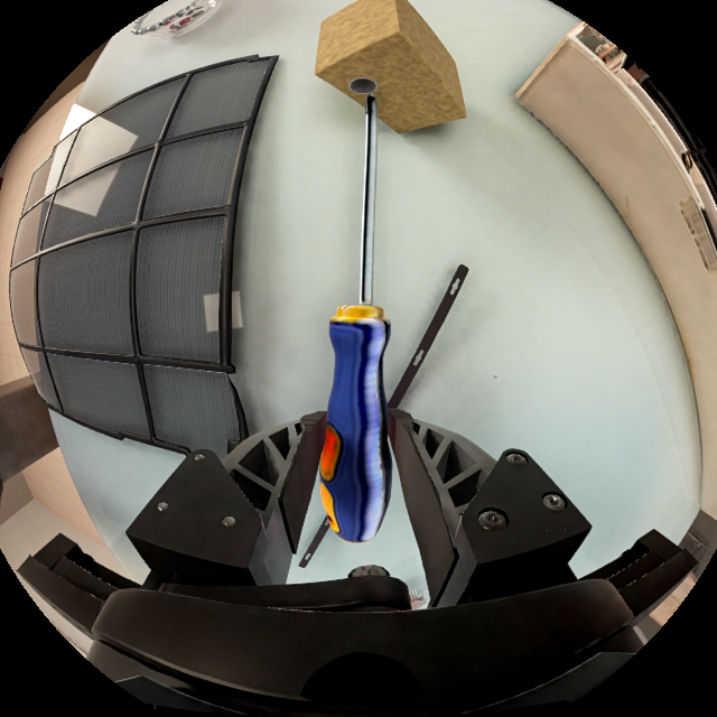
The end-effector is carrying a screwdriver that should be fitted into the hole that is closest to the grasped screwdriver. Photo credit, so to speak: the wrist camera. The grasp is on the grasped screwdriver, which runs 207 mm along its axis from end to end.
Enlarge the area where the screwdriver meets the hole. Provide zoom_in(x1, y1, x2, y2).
zoom_in(300, 30, 420, 150)
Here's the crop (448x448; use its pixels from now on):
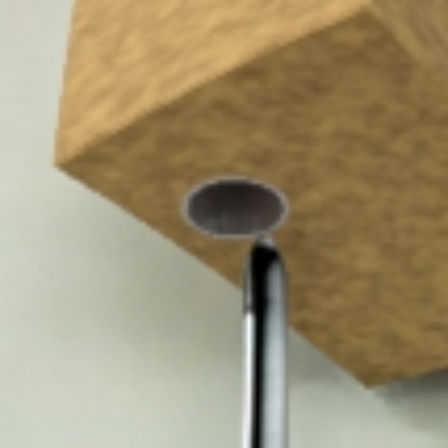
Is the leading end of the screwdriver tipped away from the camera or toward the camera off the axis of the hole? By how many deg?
0°
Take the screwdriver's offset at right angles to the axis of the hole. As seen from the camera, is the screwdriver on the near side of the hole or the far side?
far
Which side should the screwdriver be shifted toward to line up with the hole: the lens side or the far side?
the lens side
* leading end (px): x=264, y=238
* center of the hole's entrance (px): x=235, y=208
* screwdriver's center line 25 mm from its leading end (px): x=260, y=391
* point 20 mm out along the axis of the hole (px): x=235, y=329
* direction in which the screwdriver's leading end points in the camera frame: [0.03, -0.98, -0.19]
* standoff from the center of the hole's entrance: 0.2 mm
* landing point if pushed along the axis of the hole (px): x=264, y=237
